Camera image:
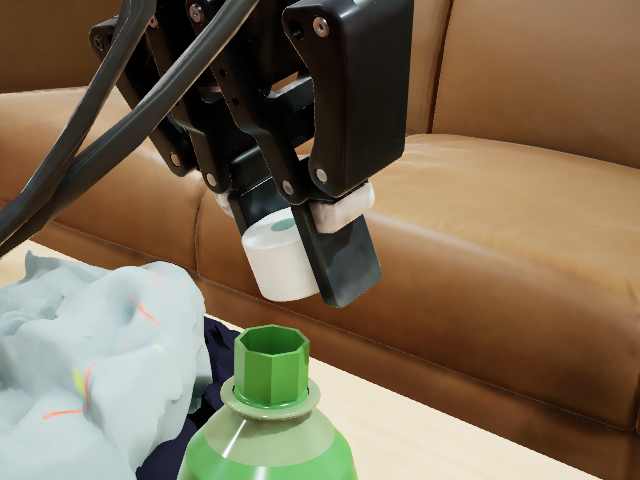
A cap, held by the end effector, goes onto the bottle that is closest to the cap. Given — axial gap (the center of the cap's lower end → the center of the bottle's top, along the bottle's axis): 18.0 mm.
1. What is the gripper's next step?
Swing the cap's upper end 20° to the right and 4° further from the camera, pivoting on its leading end. Shift the cap 9.8 mm to the left and 10.5 mm nearer to the camera. Then slide it straight on.
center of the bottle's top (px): [272, 340]
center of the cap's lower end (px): [303, 278]
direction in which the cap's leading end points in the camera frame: [0.31, 0.87, 0.38]
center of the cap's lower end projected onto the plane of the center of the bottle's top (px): [301, 327]
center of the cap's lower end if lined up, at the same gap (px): [273, 290]
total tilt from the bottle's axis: 20°
